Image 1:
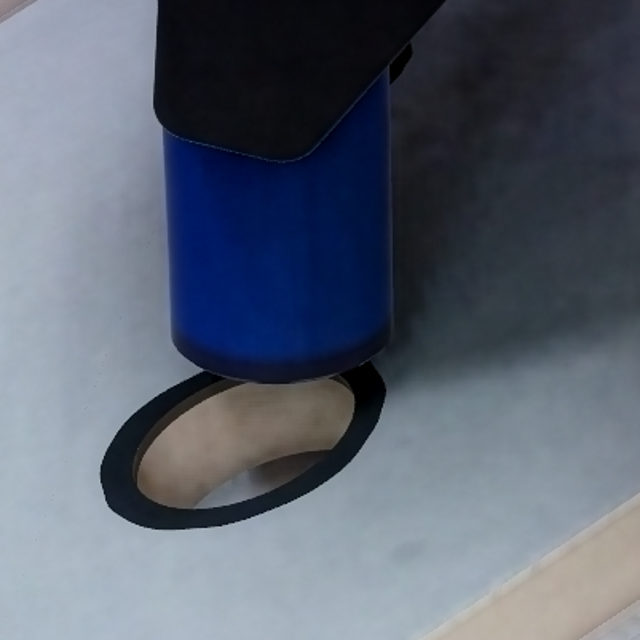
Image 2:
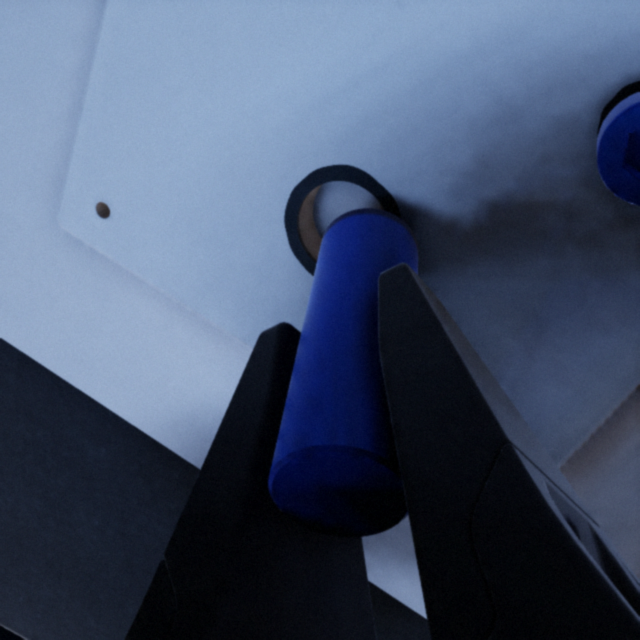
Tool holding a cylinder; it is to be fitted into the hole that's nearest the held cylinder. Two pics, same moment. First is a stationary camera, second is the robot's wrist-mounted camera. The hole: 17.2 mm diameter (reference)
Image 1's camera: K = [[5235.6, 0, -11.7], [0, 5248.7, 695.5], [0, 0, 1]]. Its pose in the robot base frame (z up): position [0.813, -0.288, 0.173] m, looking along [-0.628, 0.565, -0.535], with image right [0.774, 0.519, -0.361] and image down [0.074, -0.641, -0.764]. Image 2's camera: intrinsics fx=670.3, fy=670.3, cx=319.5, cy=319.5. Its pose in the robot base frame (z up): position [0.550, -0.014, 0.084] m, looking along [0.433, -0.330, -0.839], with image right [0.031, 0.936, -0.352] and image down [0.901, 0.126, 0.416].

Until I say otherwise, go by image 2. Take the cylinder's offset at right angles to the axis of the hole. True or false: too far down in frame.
True

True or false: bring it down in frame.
False

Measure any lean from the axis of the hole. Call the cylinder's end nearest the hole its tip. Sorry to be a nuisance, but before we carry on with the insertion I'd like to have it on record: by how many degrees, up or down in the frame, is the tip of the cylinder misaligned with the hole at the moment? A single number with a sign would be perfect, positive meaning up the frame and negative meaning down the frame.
+12.6°

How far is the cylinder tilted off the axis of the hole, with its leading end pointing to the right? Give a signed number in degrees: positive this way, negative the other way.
-12.9

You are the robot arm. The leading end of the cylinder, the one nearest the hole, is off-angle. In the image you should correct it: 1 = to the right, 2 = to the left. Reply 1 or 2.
1

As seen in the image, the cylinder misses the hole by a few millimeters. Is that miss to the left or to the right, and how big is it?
To the right, 6 mm

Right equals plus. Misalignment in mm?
6 mm
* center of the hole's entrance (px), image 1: [243, 435]
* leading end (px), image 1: [281, 334]
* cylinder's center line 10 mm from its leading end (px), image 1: [278, 210]
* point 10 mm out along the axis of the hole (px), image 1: [196, 324]
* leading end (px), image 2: [369, 249]
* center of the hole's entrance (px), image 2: [342, 229]
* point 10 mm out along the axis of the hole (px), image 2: [322, 248]
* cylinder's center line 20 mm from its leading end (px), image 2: [359, 324]
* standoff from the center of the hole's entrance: 4 mm
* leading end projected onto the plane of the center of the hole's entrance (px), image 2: [376, 240]
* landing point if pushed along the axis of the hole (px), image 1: [302, 383]
